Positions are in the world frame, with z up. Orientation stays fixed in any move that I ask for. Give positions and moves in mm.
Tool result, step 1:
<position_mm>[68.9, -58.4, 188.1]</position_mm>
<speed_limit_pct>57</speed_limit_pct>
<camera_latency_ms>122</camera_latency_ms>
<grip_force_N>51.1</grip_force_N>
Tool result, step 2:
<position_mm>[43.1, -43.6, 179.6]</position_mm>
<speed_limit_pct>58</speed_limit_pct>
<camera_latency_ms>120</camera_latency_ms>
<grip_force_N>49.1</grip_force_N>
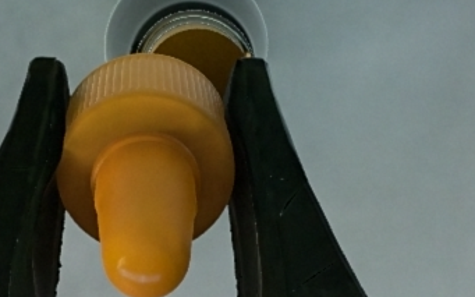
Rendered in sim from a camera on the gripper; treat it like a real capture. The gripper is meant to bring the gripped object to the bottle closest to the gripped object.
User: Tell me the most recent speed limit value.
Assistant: 58%

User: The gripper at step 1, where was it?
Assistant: [68.9, -58.4, 188.1]

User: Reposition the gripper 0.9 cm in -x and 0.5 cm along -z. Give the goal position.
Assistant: [34.1, -43.6, 174.6]
